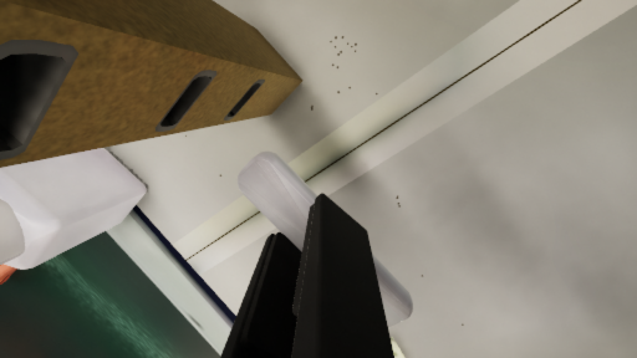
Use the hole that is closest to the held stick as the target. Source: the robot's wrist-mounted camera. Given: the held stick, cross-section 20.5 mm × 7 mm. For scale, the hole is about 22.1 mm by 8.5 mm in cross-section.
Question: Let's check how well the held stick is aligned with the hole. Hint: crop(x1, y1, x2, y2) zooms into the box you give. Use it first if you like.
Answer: crop(120, 40, 340, 260)
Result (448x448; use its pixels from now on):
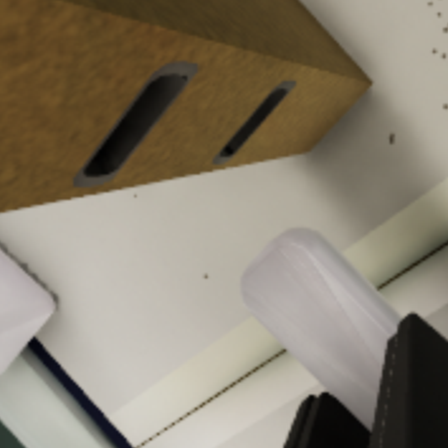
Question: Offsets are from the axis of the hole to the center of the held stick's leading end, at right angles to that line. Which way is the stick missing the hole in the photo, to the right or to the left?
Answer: It's missing it to the right.
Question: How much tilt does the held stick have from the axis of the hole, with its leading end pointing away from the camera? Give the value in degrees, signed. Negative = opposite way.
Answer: -1
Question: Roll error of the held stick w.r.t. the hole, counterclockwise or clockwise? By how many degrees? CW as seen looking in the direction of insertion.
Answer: Counterclockwise, 5°
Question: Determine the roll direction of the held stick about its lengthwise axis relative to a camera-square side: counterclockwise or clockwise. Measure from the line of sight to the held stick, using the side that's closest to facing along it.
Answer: Counterclockwise
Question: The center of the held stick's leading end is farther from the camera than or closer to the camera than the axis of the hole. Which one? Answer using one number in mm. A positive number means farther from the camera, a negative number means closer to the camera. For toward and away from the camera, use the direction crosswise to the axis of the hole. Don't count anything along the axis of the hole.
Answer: 11.8
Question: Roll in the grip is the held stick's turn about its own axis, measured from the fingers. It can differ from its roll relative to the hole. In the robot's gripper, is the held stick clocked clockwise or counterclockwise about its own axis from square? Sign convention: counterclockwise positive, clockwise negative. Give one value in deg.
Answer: -1
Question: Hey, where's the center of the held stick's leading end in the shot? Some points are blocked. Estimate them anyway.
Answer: [261, 250]
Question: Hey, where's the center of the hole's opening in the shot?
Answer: [133, 127]
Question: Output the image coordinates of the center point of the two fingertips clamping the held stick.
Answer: [398, 398]
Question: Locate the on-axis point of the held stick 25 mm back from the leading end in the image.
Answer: [356, 347]
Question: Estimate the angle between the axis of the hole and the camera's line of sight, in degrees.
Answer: 67°
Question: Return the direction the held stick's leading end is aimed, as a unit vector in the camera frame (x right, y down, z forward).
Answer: [-0.68, -0.72, -0.12]
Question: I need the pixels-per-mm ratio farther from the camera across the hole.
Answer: 2.8
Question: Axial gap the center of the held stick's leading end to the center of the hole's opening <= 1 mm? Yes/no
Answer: No
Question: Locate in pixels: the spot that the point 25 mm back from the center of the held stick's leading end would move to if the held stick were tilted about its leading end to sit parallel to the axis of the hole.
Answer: [357, 347]
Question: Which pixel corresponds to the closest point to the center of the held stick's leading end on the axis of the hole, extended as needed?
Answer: [251, 247]
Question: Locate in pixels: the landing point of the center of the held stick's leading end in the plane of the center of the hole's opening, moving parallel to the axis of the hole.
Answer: [159, 144]
